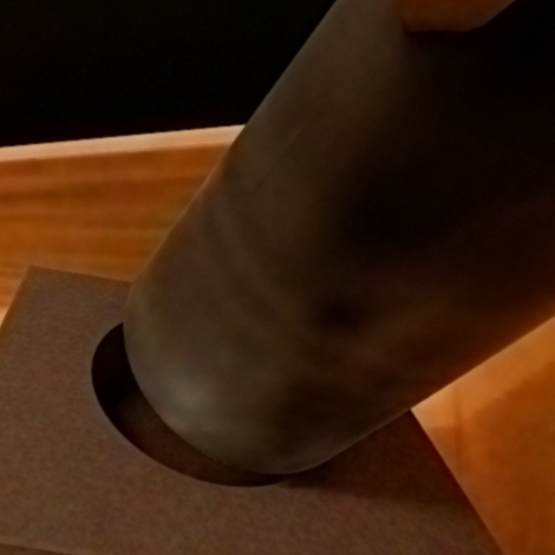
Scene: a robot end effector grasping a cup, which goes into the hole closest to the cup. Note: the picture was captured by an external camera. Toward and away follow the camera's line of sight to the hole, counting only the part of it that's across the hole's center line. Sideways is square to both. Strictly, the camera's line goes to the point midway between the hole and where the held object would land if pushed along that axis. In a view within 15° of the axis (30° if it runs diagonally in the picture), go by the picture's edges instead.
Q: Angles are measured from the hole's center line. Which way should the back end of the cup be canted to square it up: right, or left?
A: It should be canted left.
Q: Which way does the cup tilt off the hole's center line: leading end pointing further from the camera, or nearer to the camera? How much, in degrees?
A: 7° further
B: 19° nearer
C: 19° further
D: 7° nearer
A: C
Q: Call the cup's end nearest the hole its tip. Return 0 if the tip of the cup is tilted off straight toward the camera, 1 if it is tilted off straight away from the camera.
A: 1
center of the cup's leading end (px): x=245, y=340
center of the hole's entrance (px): x=206, y=380
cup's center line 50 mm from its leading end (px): x=364, y=226
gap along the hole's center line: 19.9 mm
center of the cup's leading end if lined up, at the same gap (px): x=224, y=332
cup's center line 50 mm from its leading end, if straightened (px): x=317, y=171
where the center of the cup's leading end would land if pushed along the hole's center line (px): x=225, y=388
